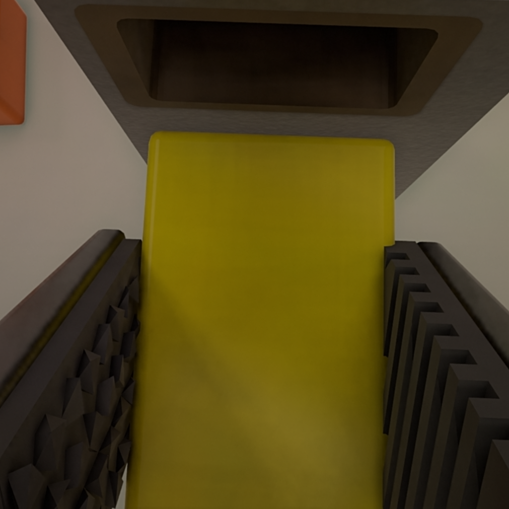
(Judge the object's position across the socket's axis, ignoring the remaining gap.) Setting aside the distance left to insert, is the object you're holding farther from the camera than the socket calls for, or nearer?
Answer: Farther
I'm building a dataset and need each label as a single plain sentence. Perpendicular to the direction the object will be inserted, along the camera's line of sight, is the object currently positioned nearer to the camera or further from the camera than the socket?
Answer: It is positioned further from the camera.
